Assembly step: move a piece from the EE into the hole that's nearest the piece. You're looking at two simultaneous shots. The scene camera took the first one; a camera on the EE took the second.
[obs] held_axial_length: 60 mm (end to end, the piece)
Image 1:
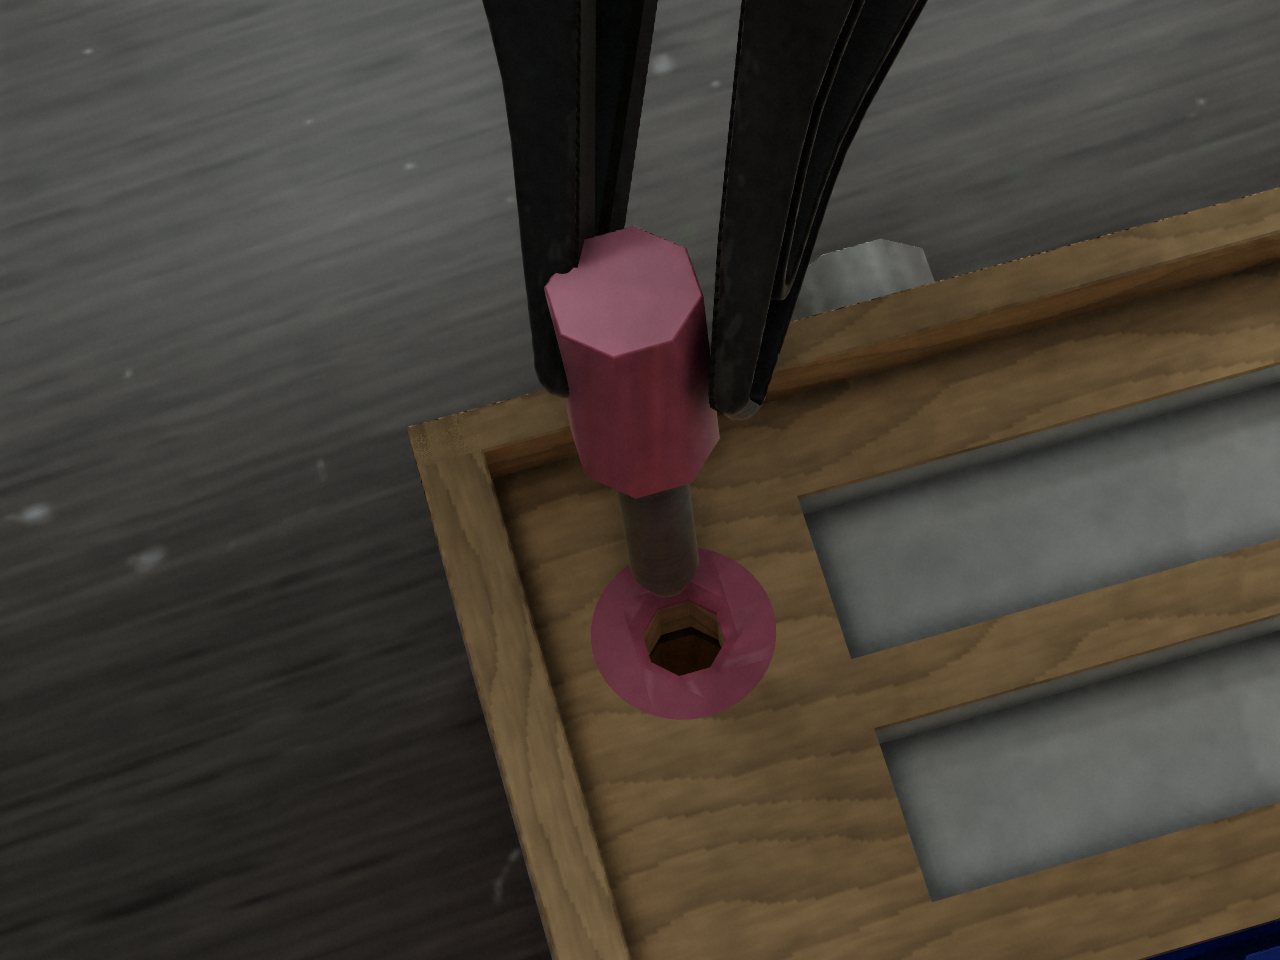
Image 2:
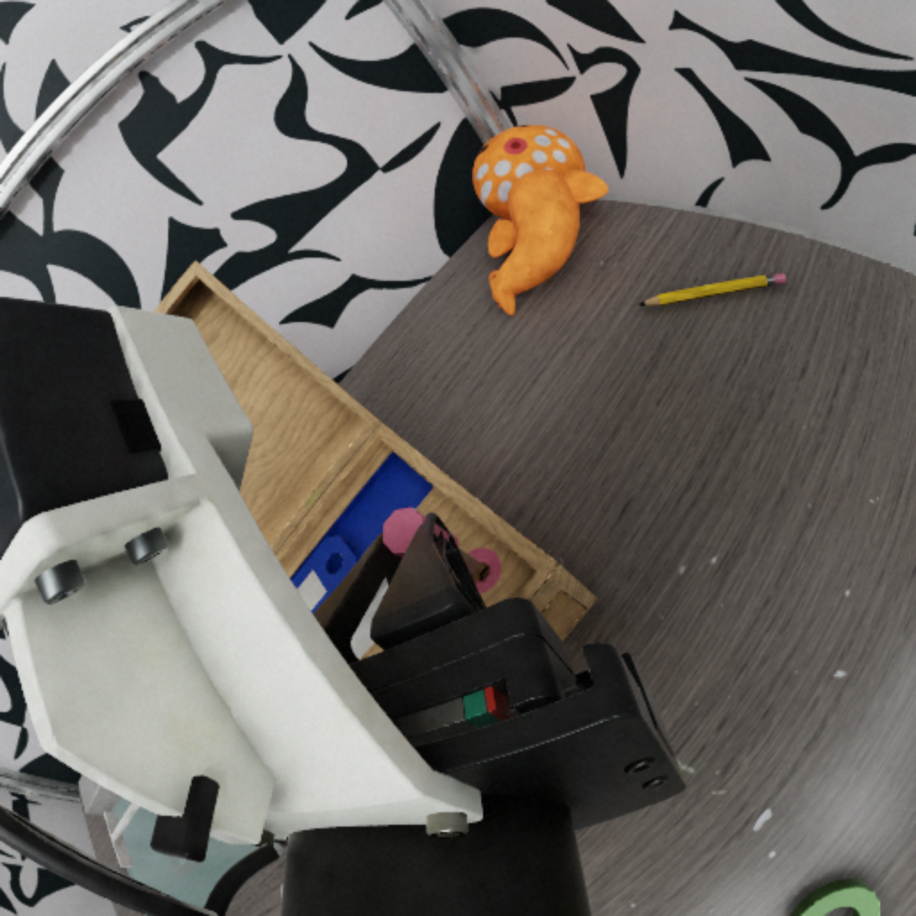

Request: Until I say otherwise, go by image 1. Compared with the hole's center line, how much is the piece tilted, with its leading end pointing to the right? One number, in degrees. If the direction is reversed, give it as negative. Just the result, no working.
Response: 1
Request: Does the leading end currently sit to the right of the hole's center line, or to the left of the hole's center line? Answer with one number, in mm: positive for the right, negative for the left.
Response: -1
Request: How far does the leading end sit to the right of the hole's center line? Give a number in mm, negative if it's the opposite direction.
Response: -1
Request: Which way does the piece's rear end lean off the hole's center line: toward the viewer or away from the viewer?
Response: away
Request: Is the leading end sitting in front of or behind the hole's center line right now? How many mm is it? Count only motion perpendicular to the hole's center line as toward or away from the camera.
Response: behind, 3 mm
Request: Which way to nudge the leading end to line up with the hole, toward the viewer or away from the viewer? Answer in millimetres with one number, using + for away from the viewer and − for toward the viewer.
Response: -3
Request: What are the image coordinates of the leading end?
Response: [666, 578]
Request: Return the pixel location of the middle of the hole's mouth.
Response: [683, 632]
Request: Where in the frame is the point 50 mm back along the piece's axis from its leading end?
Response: [631, 344]
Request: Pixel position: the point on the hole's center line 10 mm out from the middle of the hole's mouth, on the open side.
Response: [680, 600]
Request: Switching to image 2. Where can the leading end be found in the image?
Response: [473, 566]
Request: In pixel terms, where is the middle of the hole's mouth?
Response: [478, 570]
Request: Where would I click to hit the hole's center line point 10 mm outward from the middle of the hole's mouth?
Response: [468, 564]
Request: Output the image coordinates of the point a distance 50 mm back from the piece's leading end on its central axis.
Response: [417, 538]
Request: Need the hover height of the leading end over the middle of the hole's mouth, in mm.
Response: 11 mm
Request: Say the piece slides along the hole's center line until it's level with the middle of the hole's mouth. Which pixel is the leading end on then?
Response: [483, 572]
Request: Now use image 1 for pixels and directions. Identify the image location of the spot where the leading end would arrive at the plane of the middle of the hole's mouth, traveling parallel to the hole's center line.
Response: [670, 613]
